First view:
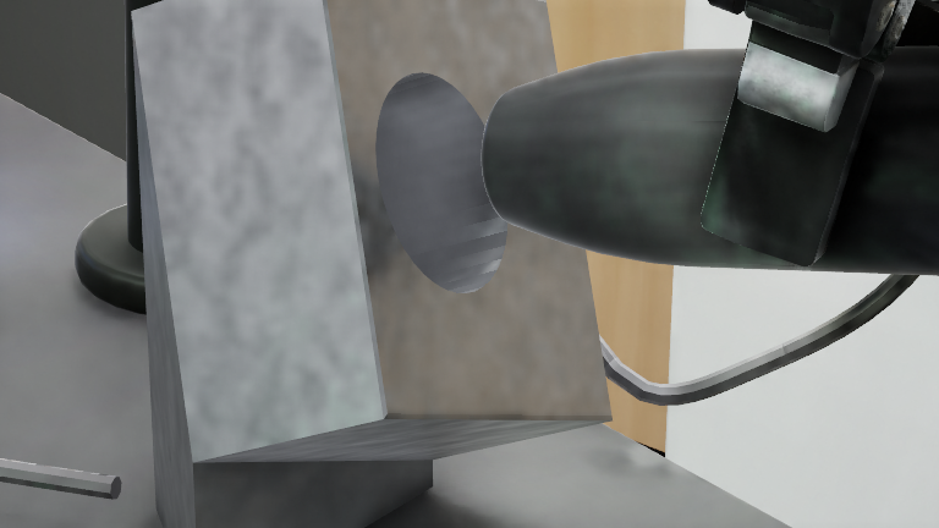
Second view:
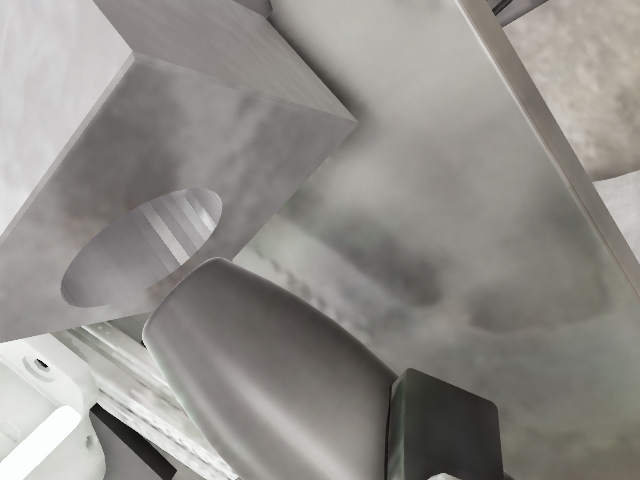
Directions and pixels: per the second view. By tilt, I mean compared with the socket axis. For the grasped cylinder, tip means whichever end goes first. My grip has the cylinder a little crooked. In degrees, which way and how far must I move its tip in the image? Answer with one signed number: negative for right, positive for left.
-11°

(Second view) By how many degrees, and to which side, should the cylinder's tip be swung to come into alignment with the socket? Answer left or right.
11 degrees, right

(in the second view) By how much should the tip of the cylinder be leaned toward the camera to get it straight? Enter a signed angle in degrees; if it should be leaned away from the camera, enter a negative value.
-8°

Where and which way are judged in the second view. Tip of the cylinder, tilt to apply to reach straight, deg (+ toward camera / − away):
-8°

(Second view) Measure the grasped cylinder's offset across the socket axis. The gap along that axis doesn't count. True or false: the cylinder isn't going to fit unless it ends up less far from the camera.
False
